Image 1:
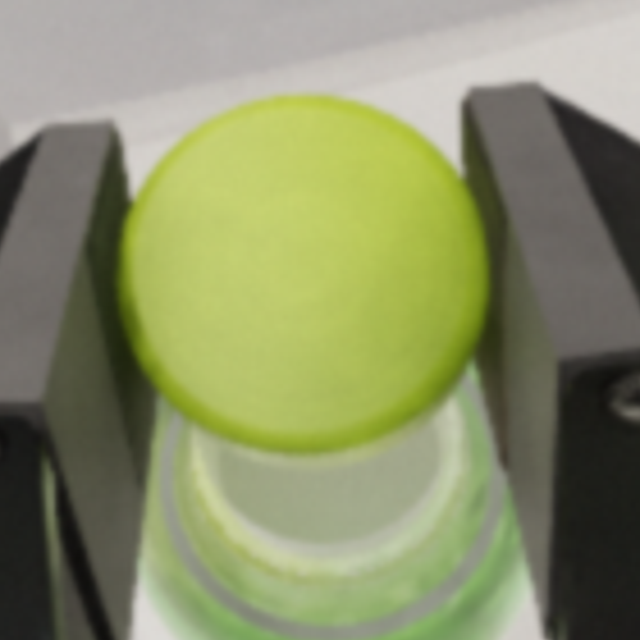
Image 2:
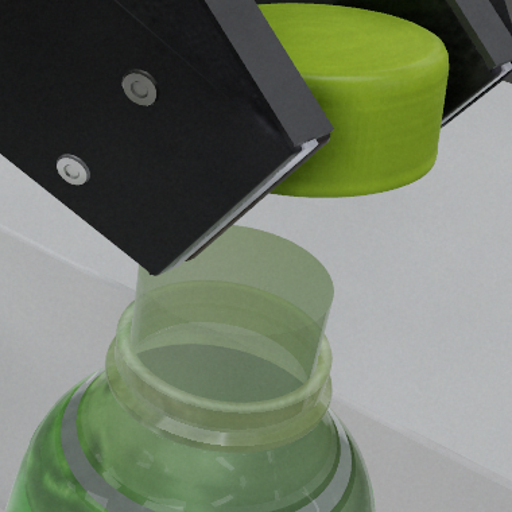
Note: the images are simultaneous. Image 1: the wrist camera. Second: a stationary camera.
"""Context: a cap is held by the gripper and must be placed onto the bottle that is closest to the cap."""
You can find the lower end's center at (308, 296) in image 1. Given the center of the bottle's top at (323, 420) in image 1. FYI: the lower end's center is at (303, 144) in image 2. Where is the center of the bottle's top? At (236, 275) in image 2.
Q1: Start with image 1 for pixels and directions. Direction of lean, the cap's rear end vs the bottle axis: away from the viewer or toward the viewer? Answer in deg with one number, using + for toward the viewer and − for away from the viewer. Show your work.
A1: Lower end at (308, 296)
10 mm back along its center line: (302, 270)
If it were straight, that would be at (301, 254)
The difference has a component of 15.8 px toward the viewer
At about 11.75 px/mm, that's 15.8 / 11.75 = 1.3 mm
Its rear end leans asin(1.3 / 10) = 7° that way, so its lower end points away from the viewer
Final answer: 7

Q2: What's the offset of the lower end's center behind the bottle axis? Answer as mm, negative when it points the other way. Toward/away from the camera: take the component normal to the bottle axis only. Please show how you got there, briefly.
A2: Image 1: lower end at (308, 296), bottle at (323, 420)
Image 2: lower end at (303, 144), bottle at (236, 275)
Let g be the gap along the axis, d the offset away from image 1's camera, and s the offset to the right in image 1
s ≈ 0.5 mm
In image 1 it looks 10.9 mm out along the axis: 0.24 g + 0.97 d - 0.01 s = 10.9
In image 2 it looks 16.0 mm out along the axis: 0.84 g - 0.28 d - 0.46 s = 16.0
Solving: g = 21.3 mm, d = 6.0 mm
Final answer: 6.0
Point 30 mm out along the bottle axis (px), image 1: (308, 331)
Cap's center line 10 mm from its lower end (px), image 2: (311, 56)
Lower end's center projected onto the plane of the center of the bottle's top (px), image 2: (271, 297)
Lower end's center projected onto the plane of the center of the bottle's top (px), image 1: (319, 364)

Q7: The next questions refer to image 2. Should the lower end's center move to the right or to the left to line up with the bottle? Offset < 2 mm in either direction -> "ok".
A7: Left

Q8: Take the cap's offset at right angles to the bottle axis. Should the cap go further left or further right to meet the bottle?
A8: left
